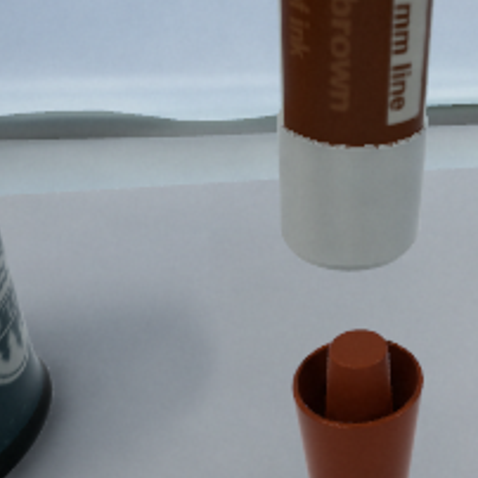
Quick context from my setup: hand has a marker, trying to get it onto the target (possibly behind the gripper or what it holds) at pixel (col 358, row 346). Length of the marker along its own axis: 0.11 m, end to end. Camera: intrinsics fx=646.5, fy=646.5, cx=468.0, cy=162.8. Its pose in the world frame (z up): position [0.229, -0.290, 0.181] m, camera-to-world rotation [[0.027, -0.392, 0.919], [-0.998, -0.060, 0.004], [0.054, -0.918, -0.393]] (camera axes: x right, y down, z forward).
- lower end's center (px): [351, 233]
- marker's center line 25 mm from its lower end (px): [355, 48]
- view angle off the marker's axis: 56°
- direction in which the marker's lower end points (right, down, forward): [-0.10, 0.89, 0.45]
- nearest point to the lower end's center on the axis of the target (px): [356, 233]
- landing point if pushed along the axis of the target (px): [353, 346]

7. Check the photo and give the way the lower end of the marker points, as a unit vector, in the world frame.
[0.06, 0.05, -1.00]

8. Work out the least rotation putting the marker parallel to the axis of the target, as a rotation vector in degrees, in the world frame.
[-3, 4, 0]

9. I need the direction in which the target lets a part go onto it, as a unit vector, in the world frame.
[0.00, 0.00, -1.00]

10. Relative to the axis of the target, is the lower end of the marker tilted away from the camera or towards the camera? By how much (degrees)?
away, 4°
